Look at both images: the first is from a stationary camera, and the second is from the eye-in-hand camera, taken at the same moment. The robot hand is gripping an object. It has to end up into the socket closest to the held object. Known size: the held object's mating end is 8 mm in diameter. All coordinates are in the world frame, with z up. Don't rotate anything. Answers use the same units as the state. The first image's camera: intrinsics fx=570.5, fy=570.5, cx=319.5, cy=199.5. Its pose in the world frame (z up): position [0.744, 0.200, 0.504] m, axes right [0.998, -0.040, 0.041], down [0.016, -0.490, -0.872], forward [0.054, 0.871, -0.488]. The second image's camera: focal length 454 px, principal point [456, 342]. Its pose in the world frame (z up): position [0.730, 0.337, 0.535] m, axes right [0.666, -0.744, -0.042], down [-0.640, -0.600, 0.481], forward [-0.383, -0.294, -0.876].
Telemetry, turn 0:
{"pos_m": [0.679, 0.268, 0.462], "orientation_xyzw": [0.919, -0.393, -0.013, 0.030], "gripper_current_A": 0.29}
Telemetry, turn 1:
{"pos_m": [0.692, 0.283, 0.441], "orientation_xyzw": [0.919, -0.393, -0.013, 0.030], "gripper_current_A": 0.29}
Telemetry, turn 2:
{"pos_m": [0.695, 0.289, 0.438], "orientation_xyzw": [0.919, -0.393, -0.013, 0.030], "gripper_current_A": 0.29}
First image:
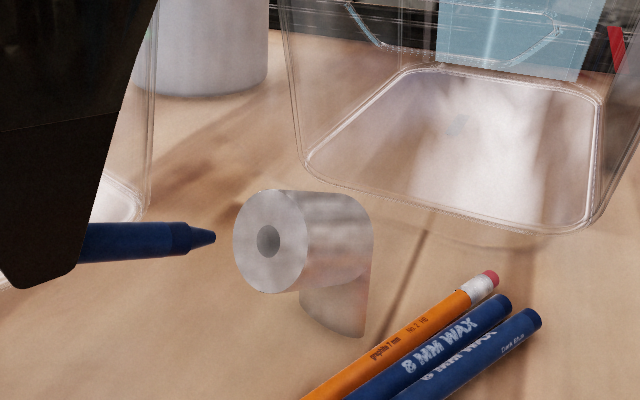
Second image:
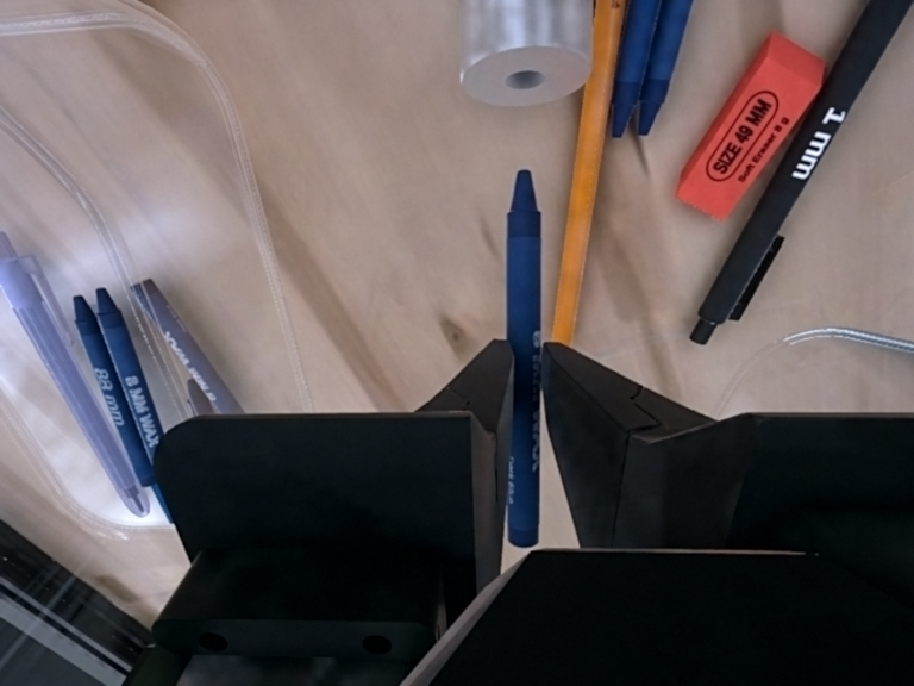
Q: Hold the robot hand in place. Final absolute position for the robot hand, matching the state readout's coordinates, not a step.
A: [0.695, 0.289, 0.438]
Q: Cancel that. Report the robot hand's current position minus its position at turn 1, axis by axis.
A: [0.003, 0.006, -0.003]
